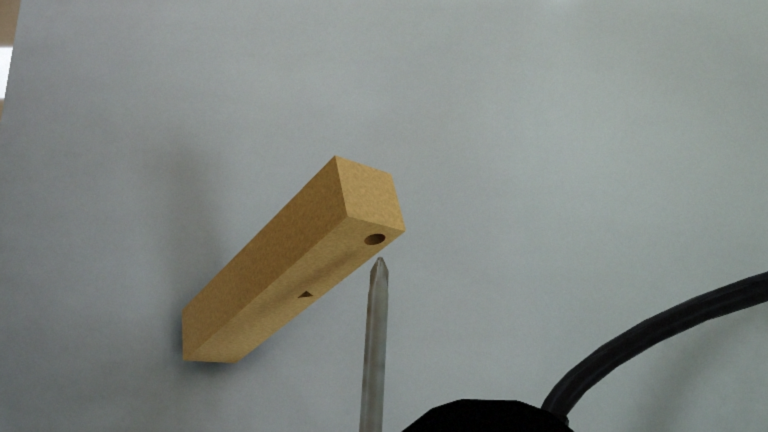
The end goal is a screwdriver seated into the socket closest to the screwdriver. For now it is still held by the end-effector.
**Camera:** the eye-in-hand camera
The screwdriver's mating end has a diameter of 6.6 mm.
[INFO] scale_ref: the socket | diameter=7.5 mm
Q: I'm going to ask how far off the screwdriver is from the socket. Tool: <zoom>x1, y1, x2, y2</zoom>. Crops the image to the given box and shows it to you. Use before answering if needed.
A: <zoom>310, 180, 480, 350</zoom>
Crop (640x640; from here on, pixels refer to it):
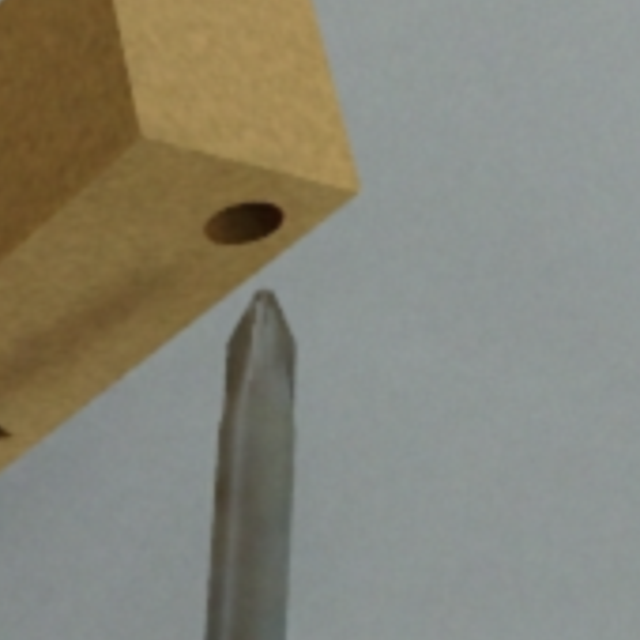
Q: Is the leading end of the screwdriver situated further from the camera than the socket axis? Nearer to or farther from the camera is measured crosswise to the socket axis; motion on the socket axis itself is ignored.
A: No
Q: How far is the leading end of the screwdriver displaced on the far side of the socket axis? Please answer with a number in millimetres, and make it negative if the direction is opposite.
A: -1.9
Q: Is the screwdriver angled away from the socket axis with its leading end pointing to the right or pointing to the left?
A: Right
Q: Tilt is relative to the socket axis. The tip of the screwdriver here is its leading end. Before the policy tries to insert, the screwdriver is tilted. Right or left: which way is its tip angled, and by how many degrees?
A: Right, 15 degrees
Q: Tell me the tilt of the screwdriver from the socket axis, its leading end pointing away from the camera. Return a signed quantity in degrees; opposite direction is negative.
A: 0
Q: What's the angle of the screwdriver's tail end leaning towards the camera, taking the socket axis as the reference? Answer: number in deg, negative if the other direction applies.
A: 0
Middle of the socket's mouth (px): [244, 223]
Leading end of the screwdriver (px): [265, 293]
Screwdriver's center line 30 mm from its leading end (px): [246, 625]
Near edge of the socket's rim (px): [239, 203]
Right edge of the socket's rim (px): [284, 214]
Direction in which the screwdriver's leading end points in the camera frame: [0.05, -0.86, 0.50]
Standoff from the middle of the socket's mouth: 8.4 mm
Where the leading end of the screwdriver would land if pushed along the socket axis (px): [246, 212]
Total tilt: 15°
